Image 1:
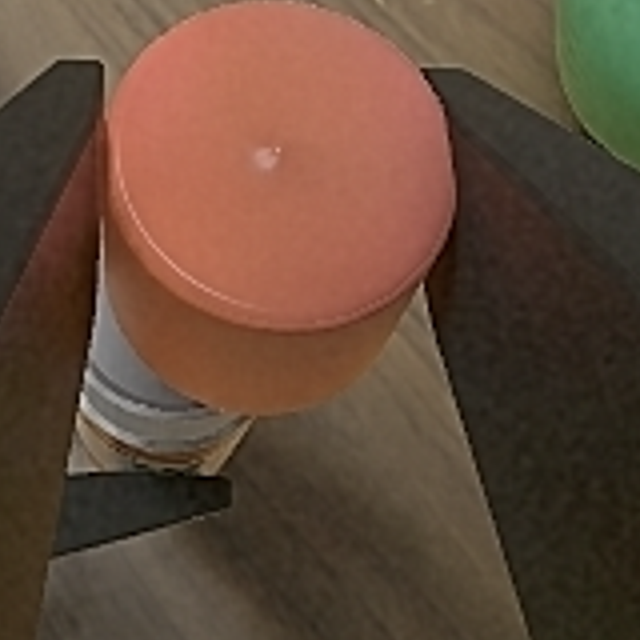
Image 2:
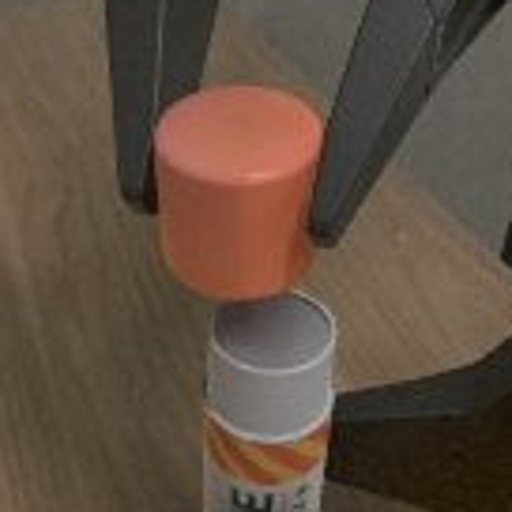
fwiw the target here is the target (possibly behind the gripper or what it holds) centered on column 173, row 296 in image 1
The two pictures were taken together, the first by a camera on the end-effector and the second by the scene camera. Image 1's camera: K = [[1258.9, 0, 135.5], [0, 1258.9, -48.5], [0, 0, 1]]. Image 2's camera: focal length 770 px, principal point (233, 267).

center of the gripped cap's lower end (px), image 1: (252, 259)
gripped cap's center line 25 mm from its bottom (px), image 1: (281, 147)
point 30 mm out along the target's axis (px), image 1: (186, 218)
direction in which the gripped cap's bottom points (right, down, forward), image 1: [-0.01, 0.54, 0.84]
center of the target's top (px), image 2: (271, 326)
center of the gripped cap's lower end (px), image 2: (240, 244)
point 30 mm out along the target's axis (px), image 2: (278, 193)
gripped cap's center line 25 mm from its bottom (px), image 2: (238, 125)
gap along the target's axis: 17.6 mm
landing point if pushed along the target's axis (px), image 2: (238, 318)
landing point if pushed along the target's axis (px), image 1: (237, 300)
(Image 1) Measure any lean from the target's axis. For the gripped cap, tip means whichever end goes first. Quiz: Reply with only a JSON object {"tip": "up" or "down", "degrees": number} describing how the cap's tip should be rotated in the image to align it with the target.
{"tip": "up", "degrees": 6}
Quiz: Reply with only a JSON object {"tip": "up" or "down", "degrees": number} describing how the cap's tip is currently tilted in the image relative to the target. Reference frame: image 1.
{"tip": "down", "degrees": 6}
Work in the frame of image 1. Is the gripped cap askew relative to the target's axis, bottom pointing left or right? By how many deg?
0°
